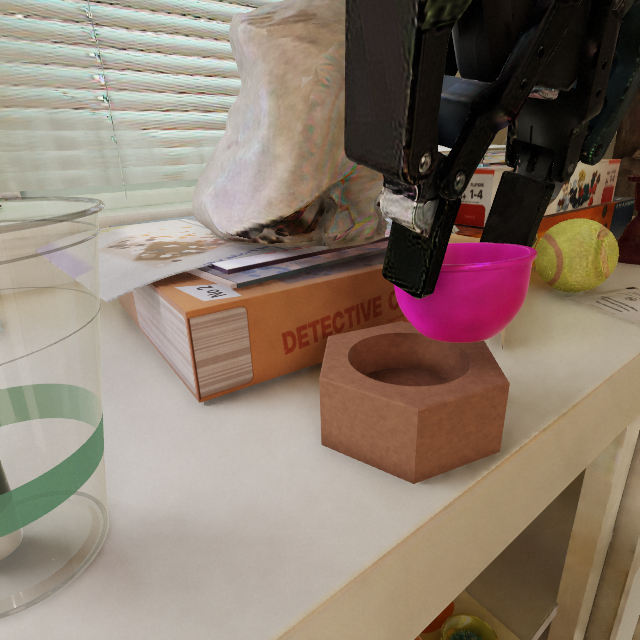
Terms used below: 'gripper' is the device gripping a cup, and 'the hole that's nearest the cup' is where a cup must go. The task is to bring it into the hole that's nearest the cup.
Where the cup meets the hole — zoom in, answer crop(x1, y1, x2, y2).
crop(240, 180, 630, 570)
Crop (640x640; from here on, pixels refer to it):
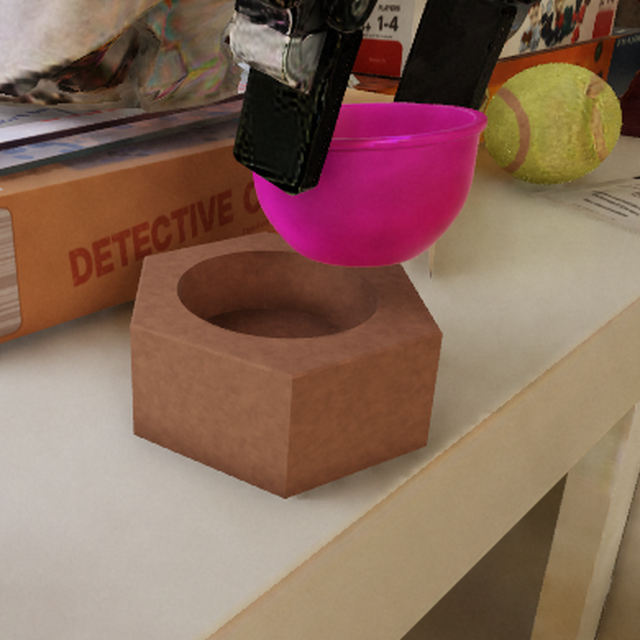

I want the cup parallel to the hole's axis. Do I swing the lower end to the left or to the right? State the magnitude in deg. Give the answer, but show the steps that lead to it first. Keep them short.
Lower end at [358, 246]
30 mm back along its center line: [358, 136]
If it were straight, that would be at [368, 138]
The difference has a component of 8.9 px to the left
At about 4.08 px/mm, that's 8.9 / 4.08 = 2.2 mm
Its top leans asin(2.2 / 30) = 4° that way, so its lower end points to the right
=> Left, 4 degrees

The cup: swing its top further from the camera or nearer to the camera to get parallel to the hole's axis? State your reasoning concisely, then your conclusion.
Lower end at [358, 246]
30 mm back along its center line: [358, 136]
If it were straight, that would be at [368, 138]
The difference has a component of 1.9 px further from the camera
At about 0.96 px/mm, that's 1.9 / 0.96 = 2.0 mm
Its top leans asin(2.0 / 30) = 4° that way, so its lower end points nearer to the camera
=> Nearer
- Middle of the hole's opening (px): [275, 289]
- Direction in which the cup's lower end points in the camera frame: [0.08, 0.96, 0.28]
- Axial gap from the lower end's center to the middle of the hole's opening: 14.2 mm
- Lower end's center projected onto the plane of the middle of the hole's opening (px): [353, 294]
